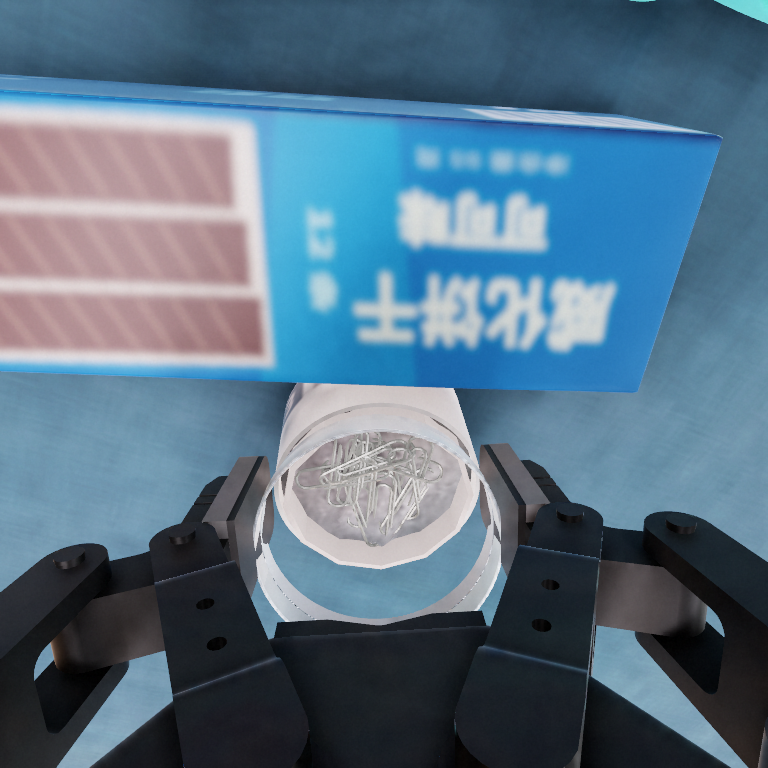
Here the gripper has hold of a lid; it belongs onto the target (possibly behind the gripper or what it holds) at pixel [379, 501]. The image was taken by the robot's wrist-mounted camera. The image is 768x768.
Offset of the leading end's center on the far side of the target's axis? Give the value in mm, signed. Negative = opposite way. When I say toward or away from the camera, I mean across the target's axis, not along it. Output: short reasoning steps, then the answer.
Leading end at (377, 521), target at (379, 501)
Gap along the axis ≈ 7.7 mm
Pushed straight on, it lands at (375, 501)
Its miss has a component of 0.3 px towards the camera
Scale that way ≈ 2.89 px/mm
Offset = 0.3 / 2.89 = 0.1 mm
Final answer: -0.1
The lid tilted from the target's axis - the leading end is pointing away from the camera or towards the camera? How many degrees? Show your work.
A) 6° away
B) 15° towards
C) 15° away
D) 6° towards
If it were straight, the lid would be seen about 43° from end-on
It's seen about 28° from end-on
Its back end leans 43 - 28 = 15° towards the camera, so its leading end points away from the camera
Final answer: C
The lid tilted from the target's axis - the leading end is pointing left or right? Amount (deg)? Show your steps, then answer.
Leading end at (377, 521)
10 mm back along its center line: (378, 541)
If it were straight, that would be at (379, 550)
The difference has a component of 0.3 px left
At about 4.19 px/mm, that's 0.3 / 4.19 = 0.1 mm
Its back end leans asin(0.1 / 10) = 1° that way, so its leading end points right
Final answer: 1° right
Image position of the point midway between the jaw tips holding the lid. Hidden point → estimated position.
(376, 487)
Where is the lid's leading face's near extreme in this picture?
(369, 414)
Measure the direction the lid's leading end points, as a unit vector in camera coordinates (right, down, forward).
[-0.04, -0.24, 0.97]
